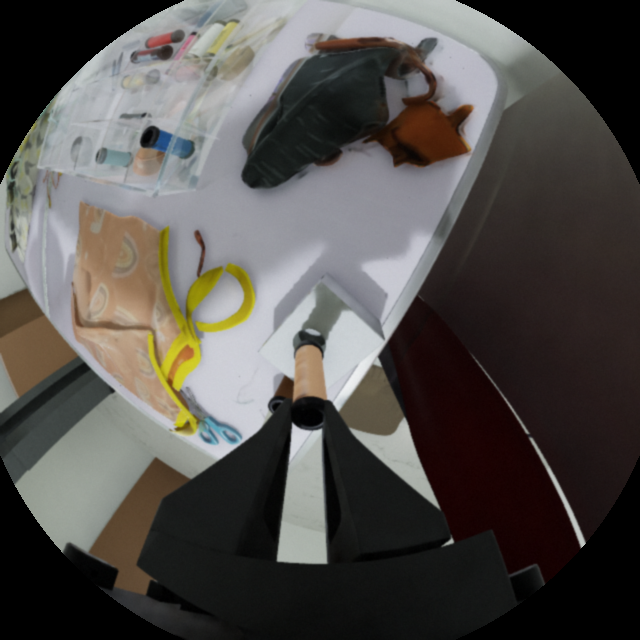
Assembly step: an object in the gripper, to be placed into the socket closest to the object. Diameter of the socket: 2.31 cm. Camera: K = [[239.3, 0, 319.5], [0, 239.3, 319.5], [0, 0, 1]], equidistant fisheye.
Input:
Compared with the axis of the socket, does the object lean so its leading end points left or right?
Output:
left

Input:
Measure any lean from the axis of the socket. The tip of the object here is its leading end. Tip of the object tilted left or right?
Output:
Left

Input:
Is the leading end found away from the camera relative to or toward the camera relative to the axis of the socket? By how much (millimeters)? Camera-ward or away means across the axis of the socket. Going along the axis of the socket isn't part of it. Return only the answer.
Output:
1 mm toward

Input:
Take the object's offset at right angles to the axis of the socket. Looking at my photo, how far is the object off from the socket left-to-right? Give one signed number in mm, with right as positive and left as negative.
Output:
+2 mm

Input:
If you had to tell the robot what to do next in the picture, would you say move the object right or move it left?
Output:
I'd say move it left.

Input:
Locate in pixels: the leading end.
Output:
[308, 352]

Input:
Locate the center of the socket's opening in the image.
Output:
[309, 344]

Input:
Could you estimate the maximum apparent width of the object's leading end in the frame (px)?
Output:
29

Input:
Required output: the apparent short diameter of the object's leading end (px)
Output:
25

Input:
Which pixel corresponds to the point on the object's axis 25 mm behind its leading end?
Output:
[308, 375]

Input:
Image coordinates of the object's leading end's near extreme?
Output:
[313, 340]

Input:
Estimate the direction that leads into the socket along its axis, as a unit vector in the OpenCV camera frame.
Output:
[0.14, -0.35, 0.93]

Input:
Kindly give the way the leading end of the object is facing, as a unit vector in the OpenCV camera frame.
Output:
[-0.03, -0.39, 0.92]

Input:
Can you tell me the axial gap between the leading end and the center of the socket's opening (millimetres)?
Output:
11

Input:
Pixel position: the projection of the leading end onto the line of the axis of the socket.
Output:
[306, 352]

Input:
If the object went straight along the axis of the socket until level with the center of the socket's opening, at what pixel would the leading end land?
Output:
[311, 344]
